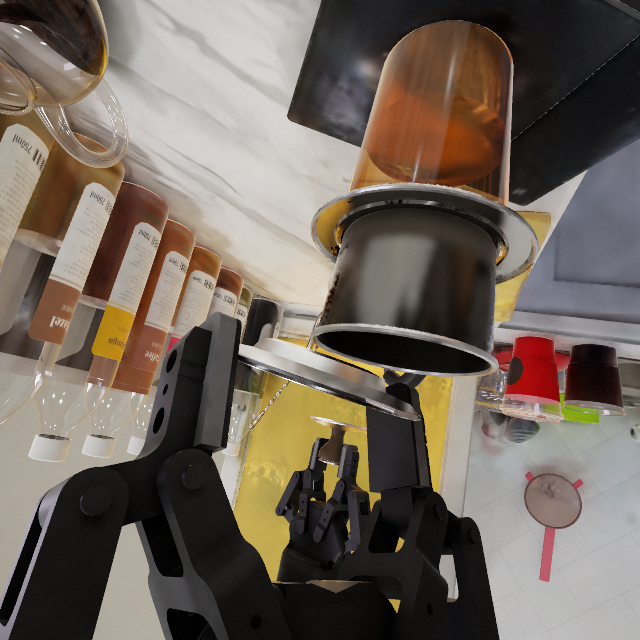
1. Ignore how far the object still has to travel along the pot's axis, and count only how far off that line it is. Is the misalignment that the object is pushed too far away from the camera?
No
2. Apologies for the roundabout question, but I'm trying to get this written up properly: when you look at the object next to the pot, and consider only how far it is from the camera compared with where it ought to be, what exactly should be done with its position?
Move it farther from the camera
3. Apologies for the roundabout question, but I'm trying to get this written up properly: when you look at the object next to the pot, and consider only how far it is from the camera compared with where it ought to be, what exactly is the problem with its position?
It's too close to the camera
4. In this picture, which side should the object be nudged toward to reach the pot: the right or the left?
It should be nudged toward the right.
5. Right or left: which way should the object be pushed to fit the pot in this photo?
It should be pushed to the right.
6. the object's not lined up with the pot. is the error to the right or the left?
to the left
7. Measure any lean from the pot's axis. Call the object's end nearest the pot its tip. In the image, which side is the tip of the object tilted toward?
Right
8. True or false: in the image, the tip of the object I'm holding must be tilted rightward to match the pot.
False
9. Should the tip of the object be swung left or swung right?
It should be swung left.
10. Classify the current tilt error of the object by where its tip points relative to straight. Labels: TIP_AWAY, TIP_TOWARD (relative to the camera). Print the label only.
TIP_TOWARD
